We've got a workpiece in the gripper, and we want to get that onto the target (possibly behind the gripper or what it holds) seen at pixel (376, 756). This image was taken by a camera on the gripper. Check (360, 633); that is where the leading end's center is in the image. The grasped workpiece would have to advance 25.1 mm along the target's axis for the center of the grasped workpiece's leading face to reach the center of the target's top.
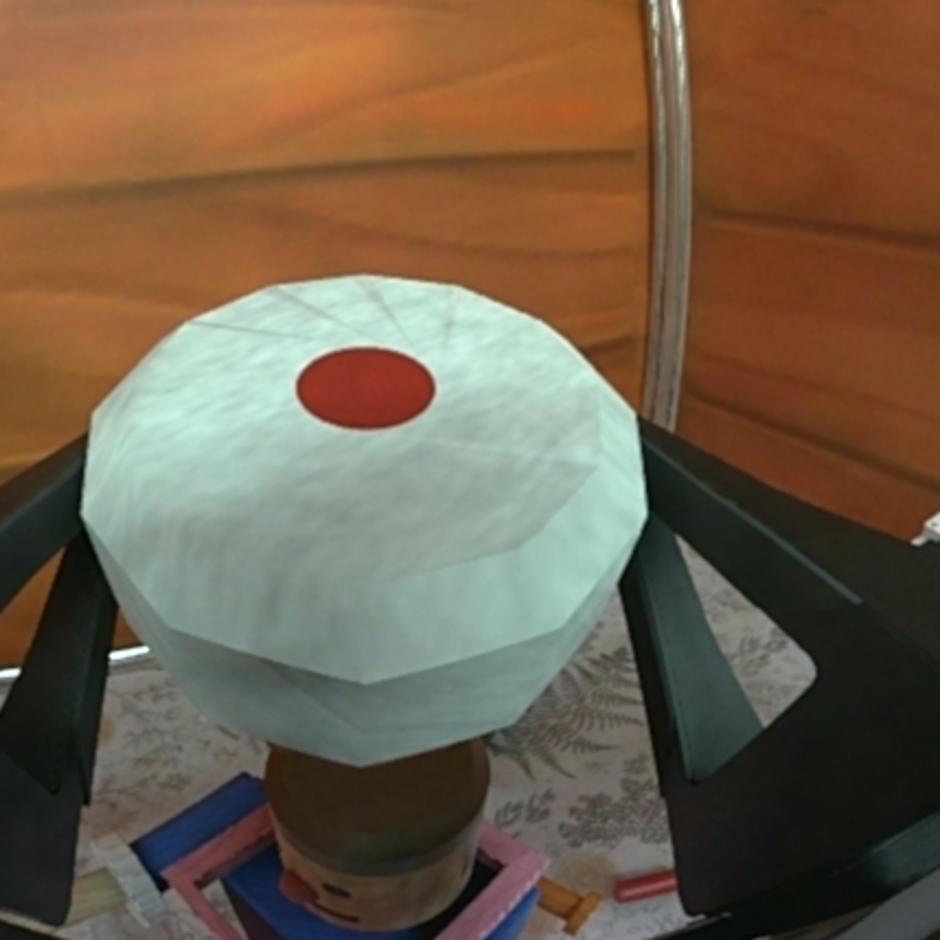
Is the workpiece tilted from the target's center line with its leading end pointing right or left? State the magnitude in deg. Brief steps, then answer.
Leading end at (360, 633)
50 mm back along its center line: (364, 443)
If it were straight, that would be at (348, 395)
The difference has a component of 14.2 px right
At about 6.86 px/mm, that's 14.2 / 6.86 = 2.1 mm
Its tail end leans asin(2.1 / 50) = 2° that way, so its leading end points left
Answer: 2° left
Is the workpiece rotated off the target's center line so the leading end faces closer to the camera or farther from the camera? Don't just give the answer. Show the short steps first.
If it were straight, the workpiece would be seen about 47° from end-on
It's seen about 31° from end-on
Its tail end leans 47 - 31 = 16° closer to the camera, so its leading end points farther from the camera
Answer: farther
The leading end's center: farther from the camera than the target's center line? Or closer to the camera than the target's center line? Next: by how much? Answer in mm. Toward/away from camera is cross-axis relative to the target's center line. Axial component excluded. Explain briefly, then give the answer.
Leading end at (360, 633), target at (376, 756)
Gap along the axis ≈ 25.1 mm
Pushed straight on, it lands at (364, 713)
Its miss has a component of 43.5 px farther from the camera
Scale that way ≈ 3.58 px/mm
Offset = 43.5 / 3.58 = 12.2 mm
Answer: 12.2 mm farther
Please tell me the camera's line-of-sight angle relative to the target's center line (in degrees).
35
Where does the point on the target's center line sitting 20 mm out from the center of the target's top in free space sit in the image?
(375, 695)
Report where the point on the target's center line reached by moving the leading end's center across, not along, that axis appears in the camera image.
(374, 677)
